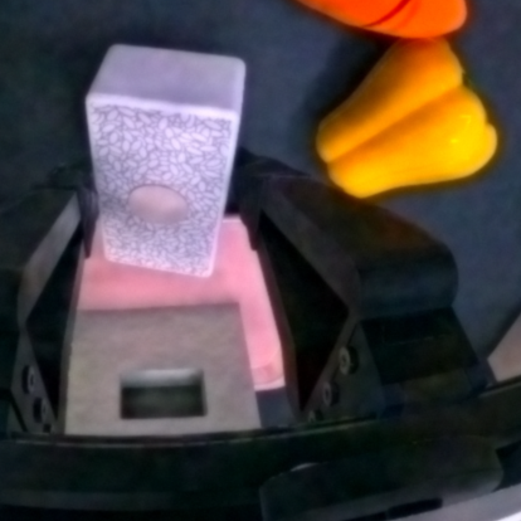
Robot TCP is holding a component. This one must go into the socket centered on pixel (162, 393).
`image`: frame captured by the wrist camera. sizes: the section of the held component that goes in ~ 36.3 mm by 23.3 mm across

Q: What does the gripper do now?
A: Tilt the component's tail end 10 degrees further from the camera, pivoting on its leading end. Roll it 13 degrees anticlockwise, as seen from its tail end. Shift the component 18.6 mm nearer to the camera. Then push it straight in.
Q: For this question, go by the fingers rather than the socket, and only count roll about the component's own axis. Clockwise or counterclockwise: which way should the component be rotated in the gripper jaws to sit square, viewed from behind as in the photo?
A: Counterclockwise
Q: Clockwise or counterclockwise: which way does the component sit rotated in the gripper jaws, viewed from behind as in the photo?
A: Clockwise
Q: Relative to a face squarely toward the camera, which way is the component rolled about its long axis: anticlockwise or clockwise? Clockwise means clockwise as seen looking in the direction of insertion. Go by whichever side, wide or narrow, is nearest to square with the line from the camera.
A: Clockwise
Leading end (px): (163, 242)
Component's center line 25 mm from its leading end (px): (164, 196)
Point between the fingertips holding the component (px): (165, 161)
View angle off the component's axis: 34 degrees
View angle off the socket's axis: 27 degrees
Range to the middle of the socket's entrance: 22.4 cm
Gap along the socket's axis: 75.9 mm
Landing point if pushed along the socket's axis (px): (162, 357)
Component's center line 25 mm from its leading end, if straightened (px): (164, 186)
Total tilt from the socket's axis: 10 degrees
